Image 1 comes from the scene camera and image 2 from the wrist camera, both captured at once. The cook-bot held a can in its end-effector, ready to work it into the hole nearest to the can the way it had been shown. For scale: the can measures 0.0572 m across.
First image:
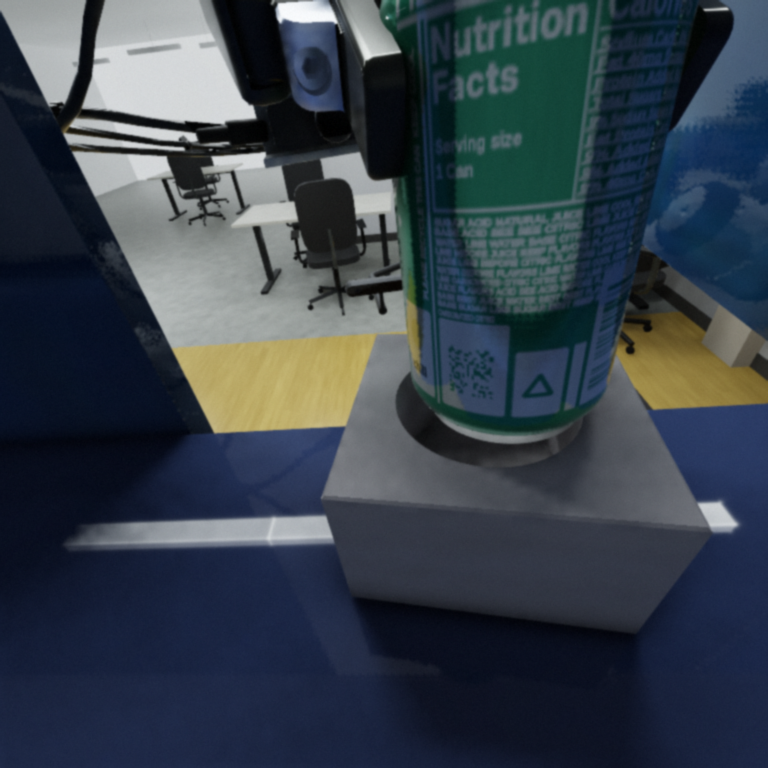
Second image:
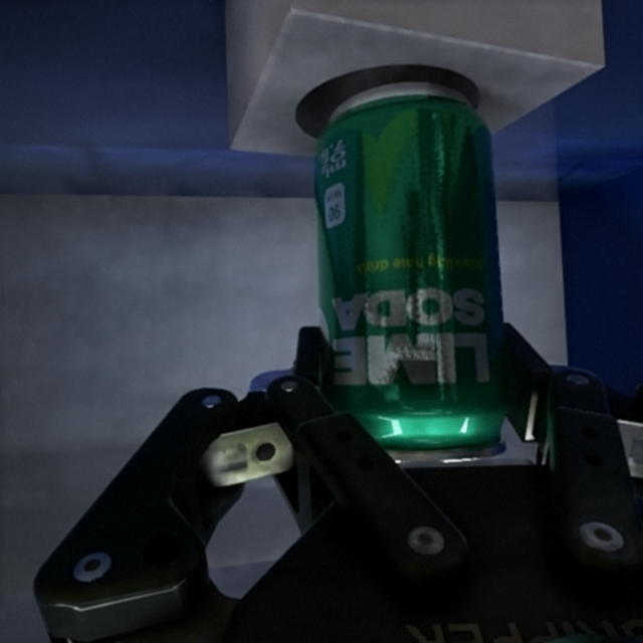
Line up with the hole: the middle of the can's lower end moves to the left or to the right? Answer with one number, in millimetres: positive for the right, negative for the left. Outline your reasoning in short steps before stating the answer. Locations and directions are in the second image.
Leading end at (398, 122), hole at (385, 113)
Gap along the axis ≈ 1.9 mm
Pushed straight in, it lands at (398, 116)
Its miss has a component of 12.9 px to the right
Scale that way ≈ 3.08 px/mm
Offset = 12.9 / 3.08 = 4.2 mm
So: -4.2
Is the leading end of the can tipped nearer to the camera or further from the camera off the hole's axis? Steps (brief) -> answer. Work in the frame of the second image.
If it were straight, the can would be seen about 67° from end-on
It's seen about 63° from end-on
Its back end leans 67 - 63 = 4° nearer to the camera, so its leading end points further from the camera
So: Further
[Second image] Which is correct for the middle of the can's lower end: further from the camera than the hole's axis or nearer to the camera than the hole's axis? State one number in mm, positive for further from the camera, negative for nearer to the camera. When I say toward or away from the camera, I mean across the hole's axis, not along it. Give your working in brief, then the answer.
The second image: leading end at (398, 122), hole at (385, 113)
The first image: leading end at (501, 395), hole at (484, 397)
Let g be the gap along the axis, d the offset away from the second image's camera, and s the offset to the right in the second image
s ≈ 4.2 mm
In the second image it looks 3.1 mm out along the axis: 0.92 g + 0.4 d - 0.01 s = 3.1
In the first image it looks 1.1 mm out along the axis: 0.77 g - 0.53 d + 0.35 s = 1.1
Solving: g = 1.9 mm, d = 3.5 mm
So: 3.5
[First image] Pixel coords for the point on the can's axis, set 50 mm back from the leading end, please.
(510, 234)
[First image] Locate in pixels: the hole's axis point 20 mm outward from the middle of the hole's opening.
(488, 346)
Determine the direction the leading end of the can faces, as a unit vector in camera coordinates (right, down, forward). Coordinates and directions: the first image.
[0.12, 0.83, 0.54]
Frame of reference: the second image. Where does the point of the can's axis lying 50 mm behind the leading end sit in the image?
(405, 269)
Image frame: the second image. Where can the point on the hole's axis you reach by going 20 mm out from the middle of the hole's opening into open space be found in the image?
(388, 174)
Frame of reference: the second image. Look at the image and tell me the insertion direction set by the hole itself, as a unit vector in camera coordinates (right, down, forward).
[-0.04, -1.00, 0.03]
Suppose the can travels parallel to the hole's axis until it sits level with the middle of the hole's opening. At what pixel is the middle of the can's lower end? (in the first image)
(501, 399)
